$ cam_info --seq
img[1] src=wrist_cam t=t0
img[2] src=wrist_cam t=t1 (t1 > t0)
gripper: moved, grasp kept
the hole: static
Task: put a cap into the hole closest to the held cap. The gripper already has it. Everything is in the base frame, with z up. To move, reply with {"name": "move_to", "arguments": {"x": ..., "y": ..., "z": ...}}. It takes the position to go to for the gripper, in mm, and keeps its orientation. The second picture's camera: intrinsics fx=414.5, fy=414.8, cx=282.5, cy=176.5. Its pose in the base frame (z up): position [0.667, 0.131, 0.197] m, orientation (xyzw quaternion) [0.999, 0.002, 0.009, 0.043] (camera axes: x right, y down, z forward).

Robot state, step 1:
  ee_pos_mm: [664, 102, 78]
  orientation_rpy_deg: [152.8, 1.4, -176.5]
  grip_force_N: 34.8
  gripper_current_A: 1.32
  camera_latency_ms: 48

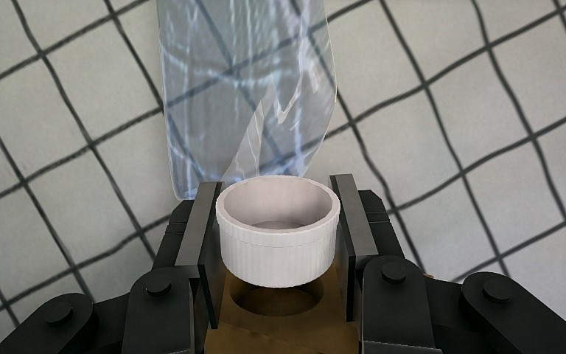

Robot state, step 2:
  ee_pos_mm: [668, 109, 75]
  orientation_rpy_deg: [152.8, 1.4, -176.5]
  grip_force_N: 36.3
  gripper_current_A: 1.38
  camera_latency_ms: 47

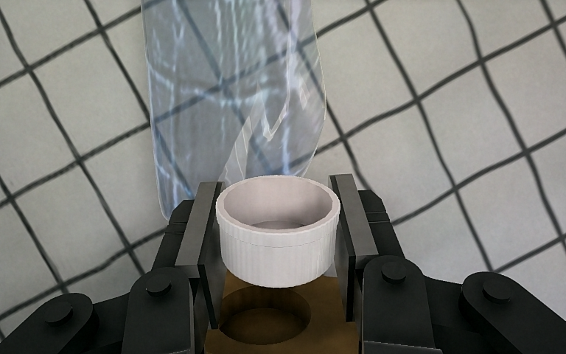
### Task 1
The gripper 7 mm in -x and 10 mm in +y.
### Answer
{"name": "move_to", "arguments": {"x": 661, "y": 119, "z": 75}}
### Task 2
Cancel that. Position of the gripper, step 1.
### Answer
[664, 102, 78]
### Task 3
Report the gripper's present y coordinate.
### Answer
109
